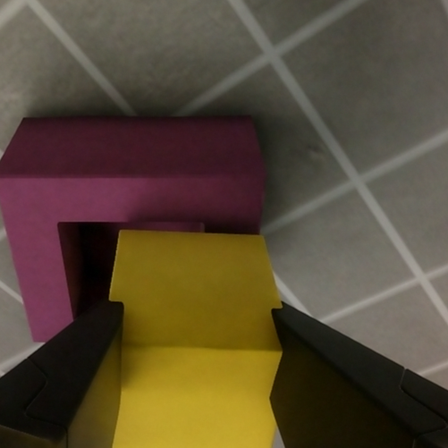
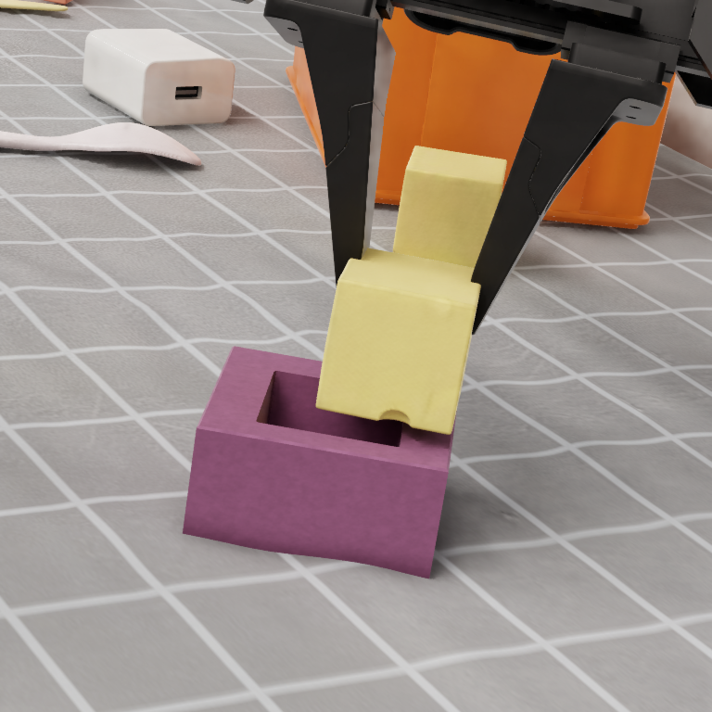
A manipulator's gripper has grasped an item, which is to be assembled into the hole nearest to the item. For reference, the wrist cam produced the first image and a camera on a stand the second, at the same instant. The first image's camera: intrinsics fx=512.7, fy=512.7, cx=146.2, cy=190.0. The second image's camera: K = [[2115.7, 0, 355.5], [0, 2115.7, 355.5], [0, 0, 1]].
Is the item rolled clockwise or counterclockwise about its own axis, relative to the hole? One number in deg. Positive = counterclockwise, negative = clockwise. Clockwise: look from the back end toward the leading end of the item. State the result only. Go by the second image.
-3
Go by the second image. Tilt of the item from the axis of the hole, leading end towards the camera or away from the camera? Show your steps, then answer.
If it were straight, the item would be seen about 68° from end-on
It's seen about 72° from end-on
Its back end leans 72 - 68 = 4° away from the camera, so its leading end points towards the camera
Final answer: Towards
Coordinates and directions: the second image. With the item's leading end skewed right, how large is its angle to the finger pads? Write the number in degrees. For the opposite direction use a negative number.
2
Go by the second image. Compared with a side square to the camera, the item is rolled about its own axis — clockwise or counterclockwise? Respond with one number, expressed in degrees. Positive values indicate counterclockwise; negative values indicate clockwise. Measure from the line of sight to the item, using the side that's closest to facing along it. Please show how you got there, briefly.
Across its leading end, its midline runs from [324, 389] to [456, 415]
Square to the camera, that would run from [324, 390] to [457, 413]
So it's rolled about 4° clockwise
Final answer: -4
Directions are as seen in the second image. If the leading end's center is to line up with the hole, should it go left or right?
Left
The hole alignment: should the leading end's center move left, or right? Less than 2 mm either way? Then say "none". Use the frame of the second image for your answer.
Left
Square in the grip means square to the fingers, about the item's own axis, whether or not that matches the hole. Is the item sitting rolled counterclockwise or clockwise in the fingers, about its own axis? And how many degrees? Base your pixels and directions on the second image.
Counterclockwise, 1 degree
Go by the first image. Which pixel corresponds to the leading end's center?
[188, 287]
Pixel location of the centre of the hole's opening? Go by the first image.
[134, 277]
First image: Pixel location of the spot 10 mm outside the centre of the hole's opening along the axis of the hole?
[131, 306]
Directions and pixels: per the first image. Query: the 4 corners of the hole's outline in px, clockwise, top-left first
[56, 221], [206, 222], [202, 326], [73, 324]
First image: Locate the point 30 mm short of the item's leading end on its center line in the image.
[192, 387]
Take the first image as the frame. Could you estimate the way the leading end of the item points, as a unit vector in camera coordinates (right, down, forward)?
[0.04, -0.51, 0.86]
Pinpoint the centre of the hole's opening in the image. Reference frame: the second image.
[334, 407]
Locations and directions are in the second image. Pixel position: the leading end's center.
[390, 402]
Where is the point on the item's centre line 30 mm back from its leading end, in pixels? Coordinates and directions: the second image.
[410, 290]
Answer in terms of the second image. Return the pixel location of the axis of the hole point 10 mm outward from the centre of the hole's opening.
[340, 371]
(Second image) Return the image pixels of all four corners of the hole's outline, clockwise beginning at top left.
[274, 370], [409, 393], [399, 447], [255, 422]
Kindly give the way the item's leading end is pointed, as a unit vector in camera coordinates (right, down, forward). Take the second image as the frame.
[-0.16, 0.94, 0.29]
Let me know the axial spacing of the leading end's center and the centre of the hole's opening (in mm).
3.9 mm
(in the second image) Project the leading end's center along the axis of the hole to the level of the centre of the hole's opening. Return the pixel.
[388, 416]
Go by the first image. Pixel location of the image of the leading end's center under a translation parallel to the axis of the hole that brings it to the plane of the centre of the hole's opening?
[187, 276]
